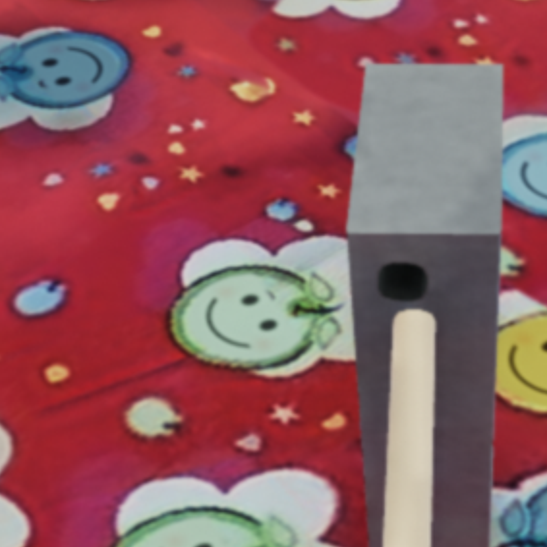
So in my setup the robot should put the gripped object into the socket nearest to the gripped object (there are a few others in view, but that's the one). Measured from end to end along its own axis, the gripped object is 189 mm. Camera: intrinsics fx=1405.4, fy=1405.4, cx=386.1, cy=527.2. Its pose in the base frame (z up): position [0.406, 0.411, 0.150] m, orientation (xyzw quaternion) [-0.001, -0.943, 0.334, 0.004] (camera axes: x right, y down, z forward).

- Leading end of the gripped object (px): [414, 322]
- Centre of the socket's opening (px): [402, 282]
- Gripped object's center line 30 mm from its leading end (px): [407, 527]
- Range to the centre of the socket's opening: 16.9 cm
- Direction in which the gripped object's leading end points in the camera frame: [0.04, -0.77, 0.64]
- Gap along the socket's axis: 10.1 mm
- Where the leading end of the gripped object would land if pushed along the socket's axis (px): [418, 263]
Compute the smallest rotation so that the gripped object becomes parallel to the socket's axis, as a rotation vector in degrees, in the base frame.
[-1, 0, -1]
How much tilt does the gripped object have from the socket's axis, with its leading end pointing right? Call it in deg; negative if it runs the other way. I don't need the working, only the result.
-1
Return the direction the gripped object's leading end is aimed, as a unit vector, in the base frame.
[-0.04, -1.00, -0.02]
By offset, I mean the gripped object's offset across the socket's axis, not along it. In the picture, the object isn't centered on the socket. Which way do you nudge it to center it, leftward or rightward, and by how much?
Leftward, 1.7 mm
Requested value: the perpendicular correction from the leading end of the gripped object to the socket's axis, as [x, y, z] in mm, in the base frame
[1.8, -0.1, -3.0]
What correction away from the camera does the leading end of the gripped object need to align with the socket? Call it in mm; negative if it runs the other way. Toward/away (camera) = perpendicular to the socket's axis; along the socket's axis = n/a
3.0
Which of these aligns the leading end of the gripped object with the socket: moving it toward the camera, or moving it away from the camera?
Away
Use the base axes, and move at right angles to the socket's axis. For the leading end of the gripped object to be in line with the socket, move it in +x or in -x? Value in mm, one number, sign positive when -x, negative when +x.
-1.8
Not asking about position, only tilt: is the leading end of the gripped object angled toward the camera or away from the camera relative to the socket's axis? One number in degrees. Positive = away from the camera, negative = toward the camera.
1
